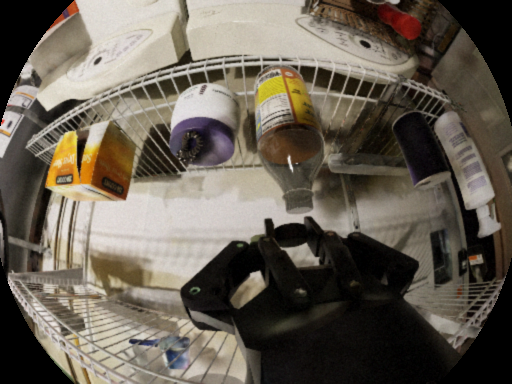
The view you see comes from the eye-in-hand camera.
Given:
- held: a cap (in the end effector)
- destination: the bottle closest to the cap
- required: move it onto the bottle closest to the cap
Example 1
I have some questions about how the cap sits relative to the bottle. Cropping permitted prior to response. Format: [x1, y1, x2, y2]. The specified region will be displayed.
[240, 180, 340, 280]
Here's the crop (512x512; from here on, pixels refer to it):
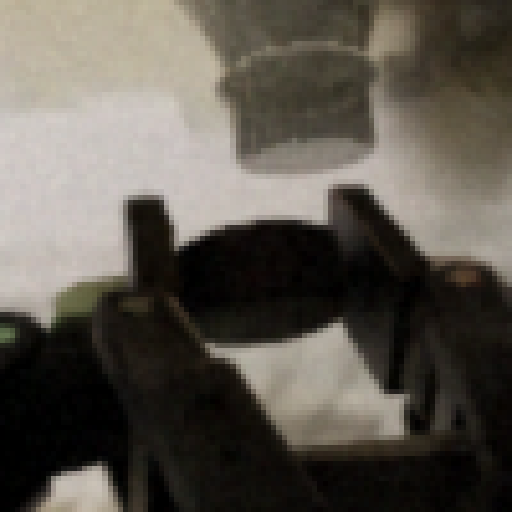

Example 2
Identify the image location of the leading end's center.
[255, 254]

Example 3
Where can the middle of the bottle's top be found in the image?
[305, 159]

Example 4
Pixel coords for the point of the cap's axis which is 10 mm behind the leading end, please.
[261, 308]

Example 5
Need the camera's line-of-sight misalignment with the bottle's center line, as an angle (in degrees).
75 degrees

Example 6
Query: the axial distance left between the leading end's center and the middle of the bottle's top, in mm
14 mm

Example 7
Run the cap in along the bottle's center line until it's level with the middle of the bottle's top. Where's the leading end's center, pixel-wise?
[249, 174]

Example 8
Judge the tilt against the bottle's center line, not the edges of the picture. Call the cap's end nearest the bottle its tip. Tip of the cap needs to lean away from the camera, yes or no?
No

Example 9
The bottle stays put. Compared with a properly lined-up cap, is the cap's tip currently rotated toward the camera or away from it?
The tip is rotated 12° away from the camera.

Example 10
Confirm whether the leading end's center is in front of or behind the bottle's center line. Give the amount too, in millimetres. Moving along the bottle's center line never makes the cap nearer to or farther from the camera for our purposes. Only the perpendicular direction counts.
Hard to tell from this view: somewhere between 5 mm behind and 19 mm behind. A closer look or another angle would help.
